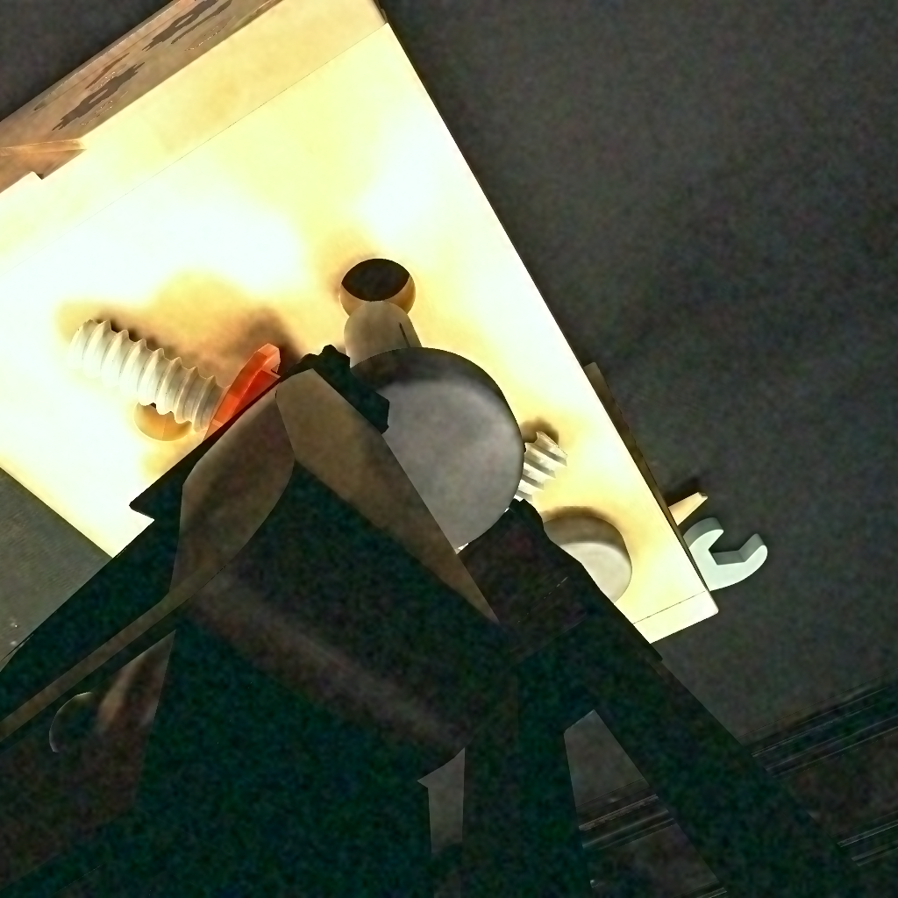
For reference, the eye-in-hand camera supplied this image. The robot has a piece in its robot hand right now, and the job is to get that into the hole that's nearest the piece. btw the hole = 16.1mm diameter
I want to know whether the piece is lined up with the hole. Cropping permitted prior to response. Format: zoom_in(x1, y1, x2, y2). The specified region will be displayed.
zoom_in(240, 190, 640, 590)
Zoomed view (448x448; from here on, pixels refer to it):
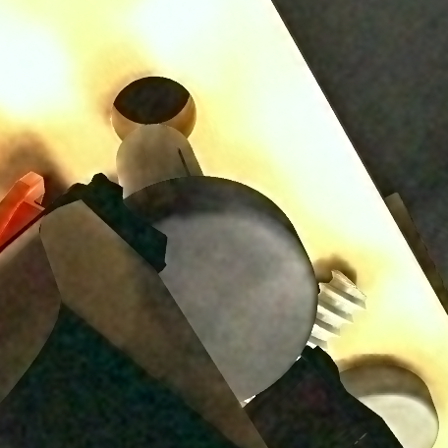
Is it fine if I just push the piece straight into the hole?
Not yet. Tilt the piece's back end 3.5 degrees to the left and 7.7 degrees further from the camera, pivoting on its leading end. Move the piece 1.1 mm to the right and 1.8 mm nearer to the camera. Then guide it straight in.
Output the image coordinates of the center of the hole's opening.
(154, 116)
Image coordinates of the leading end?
(154, 160)
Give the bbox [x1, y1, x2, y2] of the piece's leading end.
[115, 123, 193, 196]
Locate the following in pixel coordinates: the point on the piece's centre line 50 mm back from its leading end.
(196, 299)
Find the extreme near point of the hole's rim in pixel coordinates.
(148, 76)
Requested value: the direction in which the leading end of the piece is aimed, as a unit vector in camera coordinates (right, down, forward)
[-0.18, -0.49, 0.85]
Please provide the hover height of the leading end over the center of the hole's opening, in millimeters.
13.2 mm
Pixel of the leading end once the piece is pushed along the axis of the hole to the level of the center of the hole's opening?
(149, 125)
